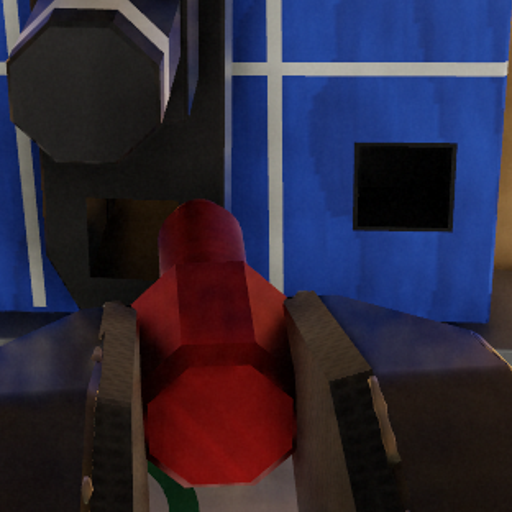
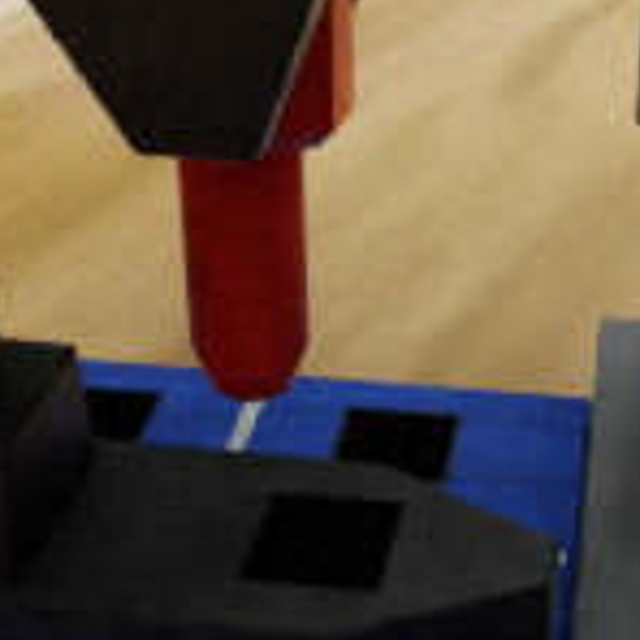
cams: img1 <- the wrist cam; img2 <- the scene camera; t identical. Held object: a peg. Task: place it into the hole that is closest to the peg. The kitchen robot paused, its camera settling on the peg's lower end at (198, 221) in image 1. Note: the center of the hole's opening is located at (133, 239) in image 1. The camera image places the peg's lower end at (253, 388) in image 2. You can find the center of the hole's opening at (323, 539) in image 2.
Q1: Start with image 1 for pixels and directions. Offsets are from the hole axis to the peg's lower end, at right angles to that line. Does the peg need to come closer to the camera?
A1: No.

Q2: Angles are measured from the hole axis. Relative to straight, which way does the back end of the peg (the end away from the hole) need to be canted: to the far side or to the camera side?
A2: Far side

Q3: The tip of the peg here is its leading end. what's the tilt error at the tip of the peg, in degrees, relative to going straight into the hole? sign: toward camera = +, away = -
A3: -3°

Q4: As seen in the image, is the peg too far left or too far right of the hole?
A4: Too far right

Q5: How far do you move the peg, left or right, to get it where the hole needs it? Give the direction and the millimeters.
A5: 4.7 mm left

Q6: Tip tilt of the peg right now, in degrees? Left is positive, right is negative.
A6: +8°

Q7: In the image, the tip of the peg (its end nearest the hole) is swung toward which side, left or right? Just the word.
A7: left
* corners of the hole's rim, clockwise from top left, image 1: (85, 197), (179, 200), (180, 281), (89, 277)
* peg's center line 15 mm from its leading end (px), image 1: (209, 324)
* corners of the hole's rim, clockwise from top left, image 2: (273, 490), (405, 502), (378, 593), (235, 580)
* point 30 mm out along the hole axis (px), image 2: (289, 19)
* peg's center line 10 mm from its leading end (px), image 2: (244, 221)
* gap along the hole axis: 5.6 mm
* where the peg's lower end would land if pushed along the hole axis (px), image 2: (260, 465)
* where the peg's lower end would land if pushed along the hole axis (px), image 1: (205, 187)

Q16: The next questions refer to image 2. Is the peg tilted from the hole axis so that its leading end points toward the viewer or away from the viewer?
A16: toward

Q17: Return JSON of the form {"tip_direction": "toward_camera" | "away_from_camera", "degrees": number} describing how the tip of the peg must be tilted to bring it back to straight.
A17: {"tip_direction": "away_from_camera", "degrees": 8}

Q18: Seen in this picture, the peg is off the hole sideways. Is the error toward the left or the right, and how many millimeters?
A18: Toward the left, 3.2 mm
